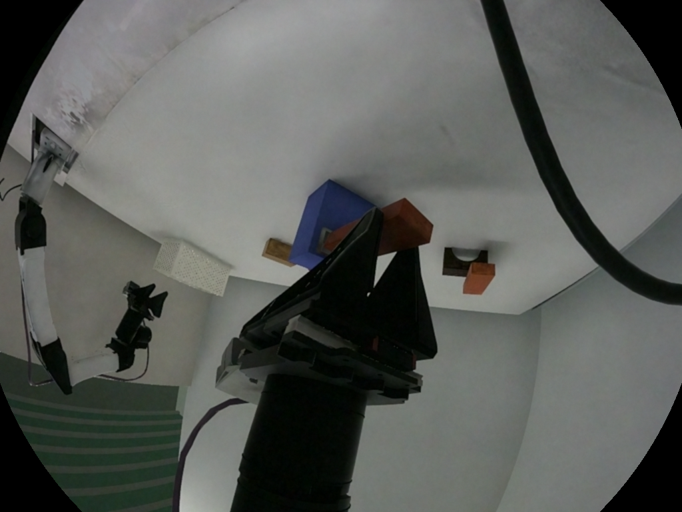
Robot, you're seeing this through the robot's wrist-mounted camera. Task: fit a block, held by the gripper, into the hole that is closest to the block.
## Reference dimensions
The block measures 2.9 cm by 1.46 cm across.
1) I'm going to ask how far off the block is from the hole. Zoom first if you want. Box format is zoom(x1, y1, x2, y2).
zoom(300, 190, 440, 330)
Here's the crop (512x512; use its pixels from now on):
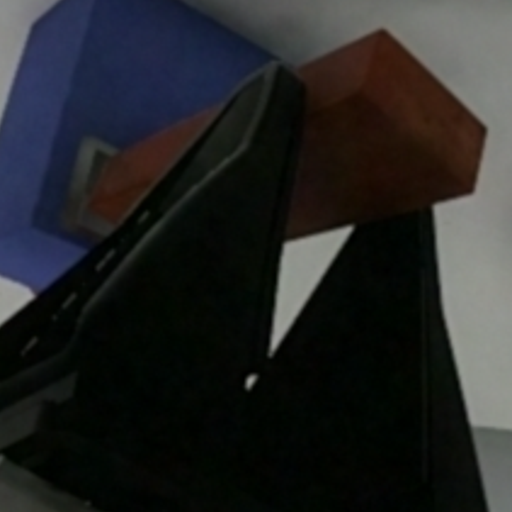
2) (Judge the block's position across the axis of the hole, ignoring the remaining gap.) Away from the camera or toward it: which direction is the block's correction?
Away from the camera.
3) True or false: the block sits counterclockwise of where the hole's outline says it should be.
False.
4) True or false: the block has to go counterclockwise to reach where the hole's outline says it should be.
True.
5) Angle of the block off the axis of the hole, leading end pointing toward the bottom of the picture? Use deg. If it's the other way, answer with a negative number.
-1
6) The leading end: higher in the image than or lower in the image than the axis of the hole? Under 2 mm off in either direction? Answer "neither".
neither
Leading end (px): (144, 214)
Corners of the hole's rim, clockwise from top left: (95, 148), (208, 201), (192, 273), (75, 223)
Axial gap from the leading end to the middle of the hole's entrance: 4.9 mm
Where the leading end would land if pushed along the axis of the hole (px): (133, 218)
